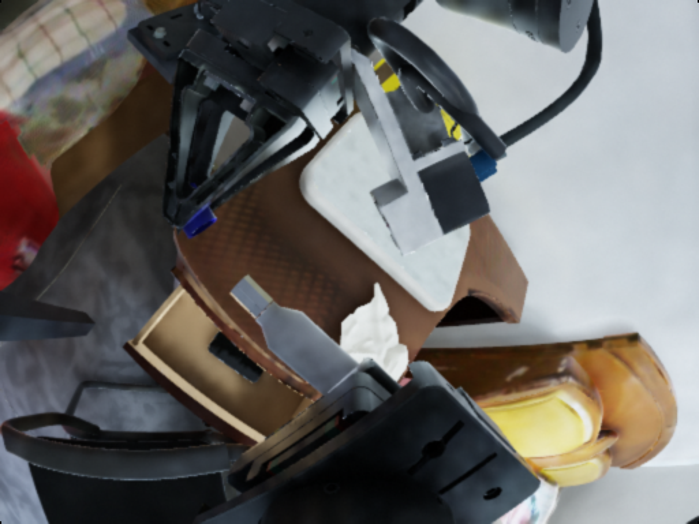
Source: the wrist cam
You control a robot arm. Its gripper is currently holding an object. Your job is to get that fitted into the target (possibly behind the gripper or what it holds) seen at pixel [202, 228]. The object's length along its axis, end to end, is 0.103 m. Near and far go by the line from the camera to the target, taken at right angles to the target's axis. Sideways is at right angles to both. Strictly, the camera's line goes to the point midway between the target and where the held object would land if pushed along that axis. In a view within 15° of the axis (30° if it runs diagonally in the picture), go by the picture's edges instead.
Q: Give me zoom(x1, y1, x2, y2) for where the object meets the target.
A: zoom(160, 160, 380, 380)
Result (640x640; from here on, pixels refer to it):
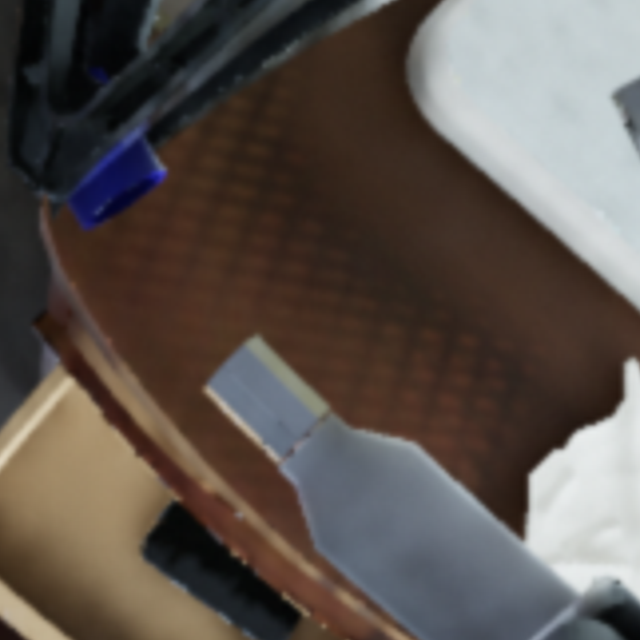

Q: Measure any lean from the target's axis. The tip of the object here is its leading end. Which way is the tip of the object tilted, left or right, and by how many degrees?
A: Left, 9.8 degrees

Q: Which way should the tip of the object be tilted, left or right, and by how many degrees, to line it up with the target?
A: Right, 9.8 degrees

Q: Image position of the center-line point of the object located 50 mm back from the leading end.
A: [435, 556]

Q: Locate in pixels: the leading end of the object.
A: [230, 362]

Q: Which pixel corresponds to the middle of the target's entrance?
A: [124, 200]

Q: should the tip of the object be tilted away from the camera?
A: no

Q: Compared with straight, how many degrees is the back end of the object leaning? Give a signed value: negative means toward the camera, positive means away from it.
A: -10.1°

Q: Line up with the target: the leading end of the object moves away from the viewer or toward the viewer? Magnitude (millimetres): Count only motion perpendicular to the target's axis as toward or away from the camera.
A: Hard to tell from this view: probably between 14.0 mm toward and 5.0 mm away. A closer look or another angle would help.

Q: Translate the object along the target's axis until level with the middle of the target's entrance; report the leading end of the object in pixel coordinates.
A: [123, 200]

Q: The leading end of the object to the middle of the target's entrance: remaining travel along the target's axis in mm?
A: 34.2 mm
